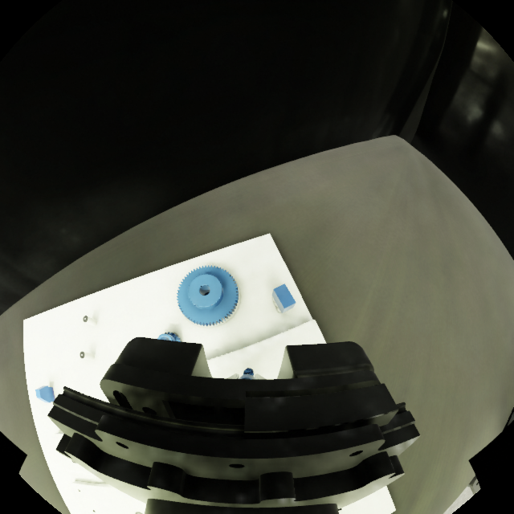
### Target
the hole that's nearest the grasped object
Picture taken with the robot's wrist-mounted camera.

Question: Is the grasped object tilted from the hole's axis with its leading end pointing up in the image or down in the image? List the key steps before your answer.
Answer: Leading end at (248, 372)
10 mm back along its center line: (248, 376)
If it were straight, that would be at (248, 373)
The difference has a component of 3.9 px down in the image
At about 1.23 px/mm, that's 3.9 / 1.23 = 3.2 mm
Its rear end leans asin(3.2 / 10) = 19° that way, so its leading end points up in the image
So: Up
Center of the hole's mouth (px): (248, 372)
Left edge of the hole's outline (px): (243, 372)
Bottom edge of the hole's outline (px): (248, 377)
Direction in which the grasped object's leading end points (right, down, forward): [0.01, 0.18, 0.98]
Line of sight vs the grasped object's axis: 20°
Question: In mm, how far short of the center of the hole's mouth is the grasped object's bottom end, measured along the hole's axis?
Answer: Can't tell exactly when looking along the axis: about 5 to 26 mm. A look from the side would help.
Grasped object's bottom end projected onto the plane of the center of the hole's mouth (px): (248, 372)
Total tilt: 19°
